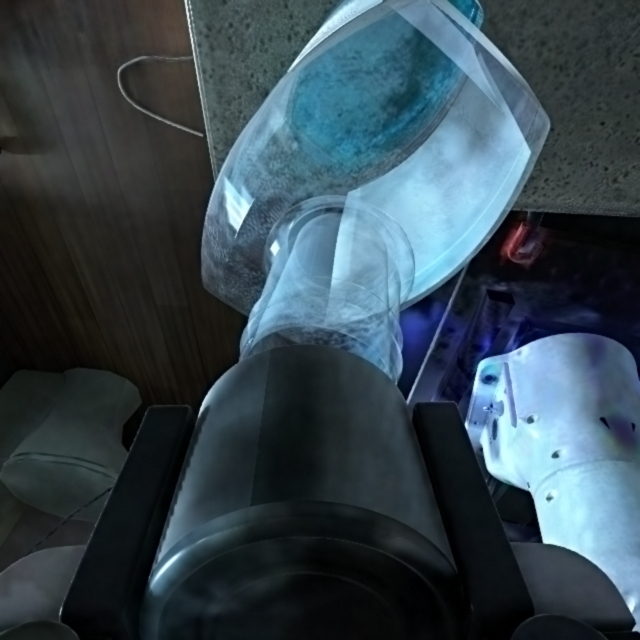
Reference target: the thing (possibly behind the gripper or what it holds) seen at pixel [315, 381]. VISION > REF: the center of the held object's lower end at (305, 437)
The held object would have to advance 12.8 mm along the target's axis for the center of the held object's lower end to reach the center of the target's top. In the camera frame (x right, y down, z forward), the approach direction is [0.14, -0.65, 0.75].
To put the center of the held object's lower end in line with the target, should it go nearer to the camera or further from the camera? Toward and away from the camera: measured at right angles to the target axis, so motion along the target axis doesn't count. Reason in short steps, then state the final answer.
Leading end at (305, 437), target at (315, 381)
Gap along the axis ≈ 12.8 mm
Pushed straight on, it lands at (314, 389)
Its miss has a component of 8.1 px further from the camera
Scale that way ≈ 3.02 px/mm
Offset = 8.1 / 3.02 = 2.7 mm
Answer: nearer

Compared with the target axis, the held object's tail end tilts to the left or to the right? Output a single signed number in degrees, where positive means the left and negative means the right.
-6

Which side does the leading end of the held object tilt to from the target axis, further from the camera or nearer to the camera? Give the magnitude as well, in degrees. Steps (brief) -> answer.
If it were straight, the held object would be seen about 55° from end-on
It's seen about 36° from end-on
Its tail end leans 55 - 36 = 19° nearer to the camera, so its leading end points further from the camera
Answer: further, 19°

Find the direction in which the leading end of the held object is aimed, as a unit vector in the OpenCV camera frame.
[-0.02, -0.38, 0.92]

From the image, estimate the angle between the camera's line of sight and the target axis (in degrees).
49°
